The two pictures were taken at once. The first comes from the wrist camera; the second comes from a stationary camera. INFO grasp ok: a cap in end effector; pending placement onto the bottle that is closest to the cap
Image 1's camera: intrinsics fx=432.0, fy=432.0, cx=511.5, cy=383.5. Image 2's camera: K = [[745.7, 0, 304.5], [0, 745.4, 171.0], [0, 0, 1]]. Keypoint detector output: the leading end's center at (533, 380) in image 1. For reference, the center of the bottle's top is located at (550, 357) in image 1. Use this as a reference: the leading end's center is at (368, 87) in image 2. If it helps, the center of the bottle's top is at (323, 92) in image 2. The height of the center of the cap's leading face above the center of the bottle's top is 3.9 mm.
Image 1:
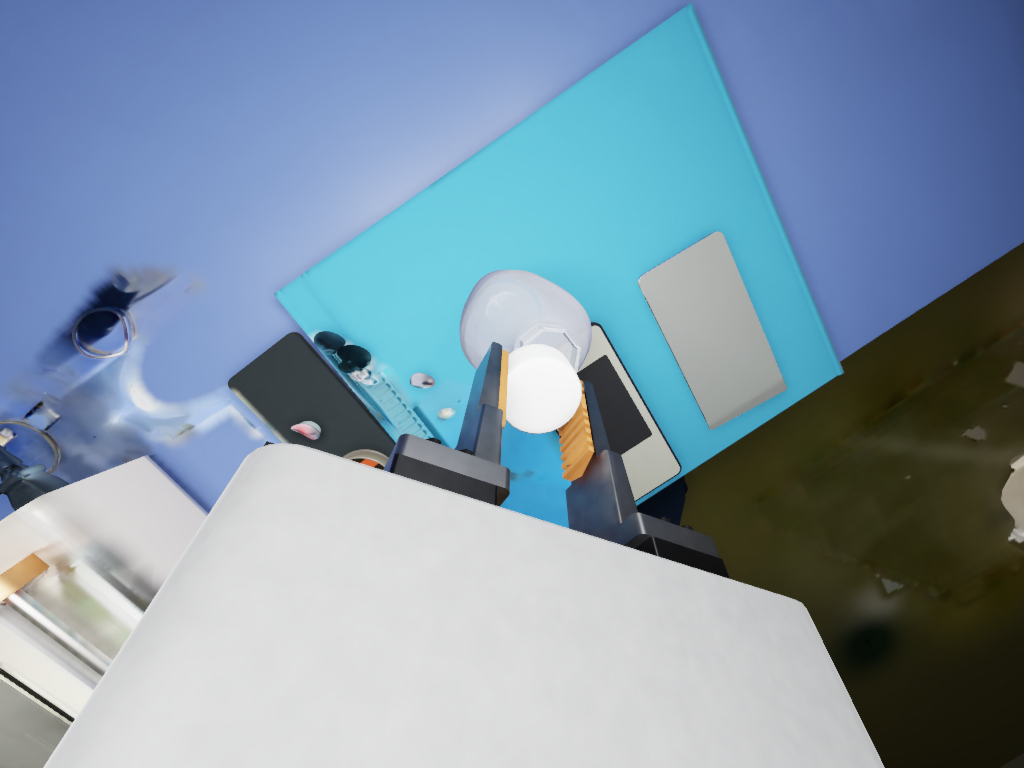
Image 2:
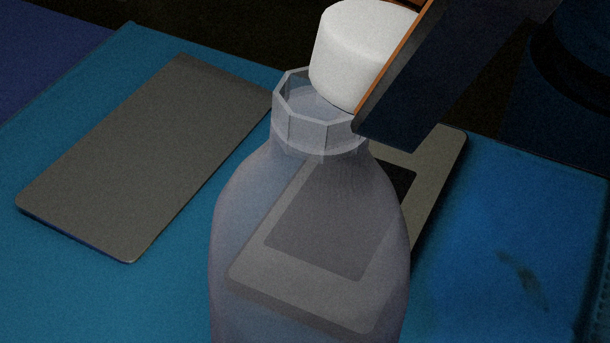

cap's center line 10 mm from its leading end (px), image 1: (538, 391)
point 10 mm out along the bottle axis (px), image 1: (556, 363)
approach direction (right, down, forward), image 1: [-0.13, -0.25, 0.96]
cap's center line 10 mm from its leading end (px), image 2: (379, 51)
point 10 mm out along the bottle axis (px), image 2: (326, 58)
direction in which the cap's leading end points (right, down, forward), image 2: [-0.20, 0.76, 0.62]
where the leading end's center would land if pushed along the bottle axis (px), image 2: (366, 99)
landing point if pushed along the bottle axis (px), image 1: (532, 377)

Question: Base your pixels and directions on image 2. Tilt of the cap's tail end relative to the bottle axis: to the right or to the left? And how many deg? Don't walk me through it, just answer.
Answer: 8° right

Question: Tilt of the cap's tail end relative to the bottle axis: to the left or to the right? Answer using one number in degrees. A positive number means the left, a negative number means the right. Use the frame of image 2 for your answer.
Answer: -8

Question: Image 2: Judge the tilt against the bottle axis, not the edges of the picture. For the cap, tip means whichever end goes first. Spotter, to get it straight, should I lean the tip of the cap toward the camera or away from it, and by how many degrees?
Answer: Away from the camera, 5°

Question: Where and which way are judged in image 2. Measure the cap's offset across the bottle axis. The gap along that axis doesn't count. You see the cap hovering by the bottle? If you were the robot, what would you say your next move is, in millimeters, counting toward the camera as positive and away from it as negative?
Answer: -0.9 mm

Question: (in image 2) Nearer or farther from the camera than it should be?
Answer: nearer

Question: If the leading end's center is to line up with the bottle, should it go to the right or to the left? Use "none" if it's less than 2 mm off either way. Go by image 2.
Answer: left

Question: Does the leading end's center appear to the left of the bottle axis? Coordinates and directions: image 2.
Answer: no

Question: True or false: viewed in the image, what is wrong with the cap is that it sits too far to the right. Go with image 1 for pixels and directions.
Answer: False

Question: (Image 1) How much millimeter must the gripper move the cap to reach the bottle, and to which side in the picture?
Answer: 7.3 mm to the right

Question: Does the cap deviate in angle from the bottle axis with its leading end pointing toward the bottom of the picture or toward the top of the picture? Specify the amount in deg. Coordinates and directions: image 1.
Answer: 10° up

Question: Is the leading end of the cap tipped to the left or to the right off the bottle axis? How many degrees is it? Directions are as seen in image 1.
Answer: 1° right
